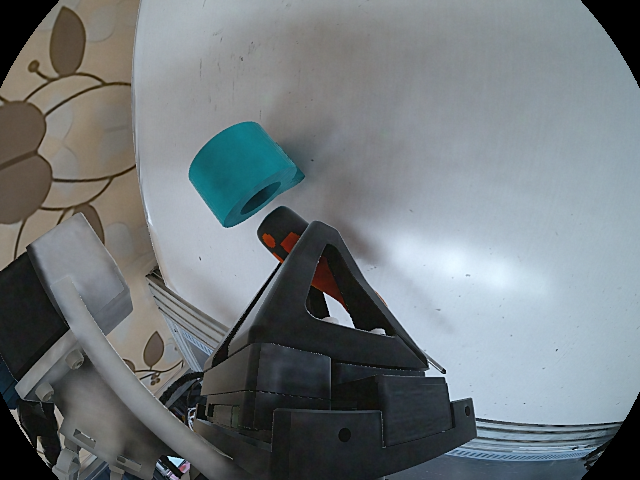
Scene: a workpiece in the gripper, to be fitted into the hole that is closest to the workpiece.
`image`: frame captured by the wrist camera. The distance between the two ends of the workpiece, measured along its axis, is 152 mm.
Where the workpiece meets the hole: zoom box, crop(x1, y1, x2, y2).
crop(220, 130, 390, 300)
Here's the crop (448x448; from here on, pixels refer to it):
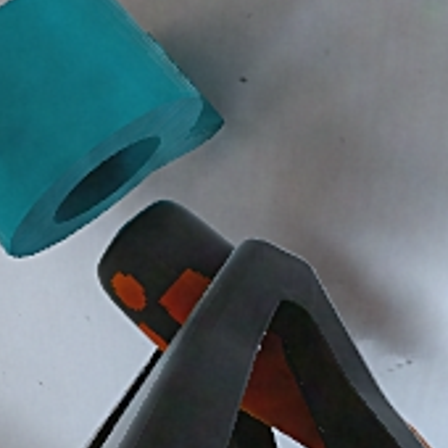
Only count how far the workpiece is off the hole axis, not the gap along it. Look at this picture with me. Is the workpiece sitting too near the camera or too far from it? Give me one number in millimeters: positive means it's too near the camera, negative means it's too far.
-5 mm
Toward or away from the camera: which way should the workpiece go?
Toward the camera
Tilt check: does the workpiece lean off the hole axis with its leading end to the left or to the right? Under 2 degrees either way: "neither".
left
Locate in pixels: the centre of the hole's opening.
(107, 179)
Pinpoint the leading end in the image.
(123, 229)
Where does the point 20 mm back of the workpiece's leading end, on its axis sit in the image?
(198, 297)
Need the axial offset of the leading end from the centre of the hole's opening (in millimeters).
9
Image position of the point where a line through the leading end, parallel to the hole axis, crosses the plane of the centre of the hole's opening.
(97, 196)
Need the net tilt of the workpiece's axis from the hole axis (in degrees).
8
